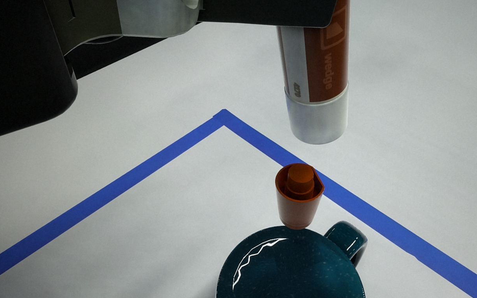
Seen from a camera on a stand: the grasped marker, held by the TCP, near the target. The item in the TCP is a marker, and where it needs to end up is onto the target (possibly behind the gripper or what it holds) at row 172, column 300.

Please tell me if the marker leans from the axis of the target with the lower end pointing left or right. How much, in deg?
Right, 8.2°
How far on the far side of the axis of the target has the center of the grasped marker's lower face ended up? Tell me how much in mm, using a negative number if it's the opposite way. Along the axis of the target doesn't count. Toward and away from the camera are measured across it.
2
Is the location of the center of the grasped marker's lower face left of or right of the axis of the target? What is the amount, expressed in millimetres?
Right, 4 mm
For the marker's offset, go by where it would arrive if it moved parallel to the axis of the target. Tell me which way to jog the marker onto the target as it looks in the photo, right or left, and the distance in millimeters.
Left, 4 millimeters
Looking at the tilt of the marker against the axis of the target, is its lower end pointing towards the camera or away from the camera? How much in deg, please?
Away, 5.3°
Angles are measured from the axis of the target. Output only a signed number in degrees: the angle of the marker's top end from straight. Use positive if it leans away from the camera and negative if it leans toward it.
-5.3
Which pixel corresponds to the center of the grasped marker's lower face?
x=318, y=123
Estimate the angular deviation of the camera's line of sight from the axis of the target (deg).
39.9°
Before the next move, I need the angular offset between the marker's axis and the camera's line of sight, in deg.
43.6°
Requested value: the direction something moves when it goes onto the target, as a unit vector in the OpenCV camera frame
[0.04, 0.69, 0.72]
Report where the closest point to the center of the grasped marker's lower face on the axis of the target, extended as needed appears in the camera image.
x=306, y=126
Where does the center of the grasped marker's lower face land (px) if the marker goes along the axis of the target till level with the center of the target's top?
x=311, y=170
